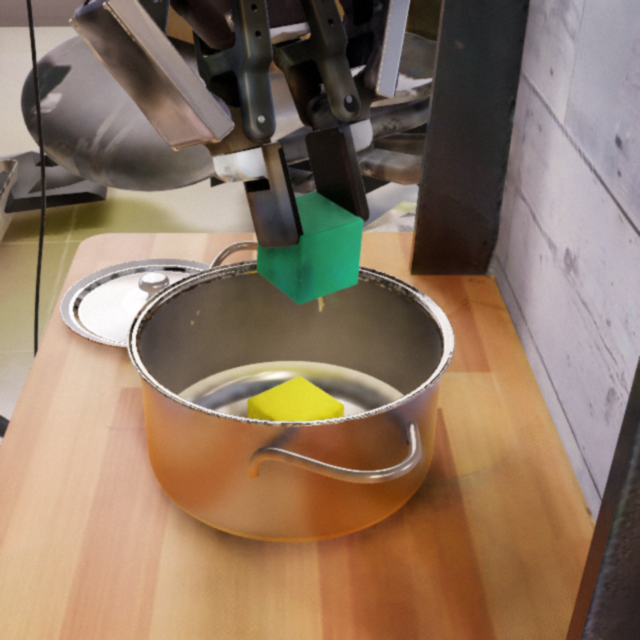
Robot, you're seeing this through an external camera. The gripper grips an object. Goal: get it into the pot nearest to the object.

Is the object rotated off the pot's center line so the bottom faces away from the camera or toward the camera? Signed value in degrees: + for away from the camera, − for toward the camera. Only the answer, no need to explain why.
4

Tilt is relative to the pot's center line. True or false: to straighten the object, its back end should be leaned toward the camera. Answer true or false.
false

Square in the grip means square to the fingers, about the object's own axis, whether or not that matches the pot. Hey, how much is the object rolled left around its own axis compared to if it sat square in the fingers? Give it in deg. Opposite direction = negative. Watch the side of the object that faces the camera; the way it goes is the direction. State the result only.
2

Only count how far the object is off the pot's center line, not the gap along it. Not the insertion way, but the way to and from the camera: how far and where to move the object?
5.1 mm closer to the camera

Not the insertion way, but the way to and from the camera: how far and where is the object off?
5.1 mm too far from the camera

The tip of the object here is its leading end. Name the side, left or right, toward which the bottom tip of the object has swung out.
left

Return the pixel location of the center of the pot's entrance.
[291, 331]

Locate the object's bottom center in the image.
[306, 278]

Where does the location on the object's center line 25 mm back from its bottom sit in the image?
[310, 222]

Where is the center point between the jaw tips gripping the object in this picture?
[313, 234]

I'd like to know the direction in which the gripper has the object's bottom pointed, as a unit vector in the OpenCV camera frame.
[-0.06, 0.83, 0.55]

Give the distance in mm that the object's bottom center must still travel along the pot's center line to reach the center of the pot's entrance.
21.5 mm

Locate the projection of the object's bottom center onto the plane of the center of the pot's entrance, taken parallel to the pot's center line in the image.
[306, 325]
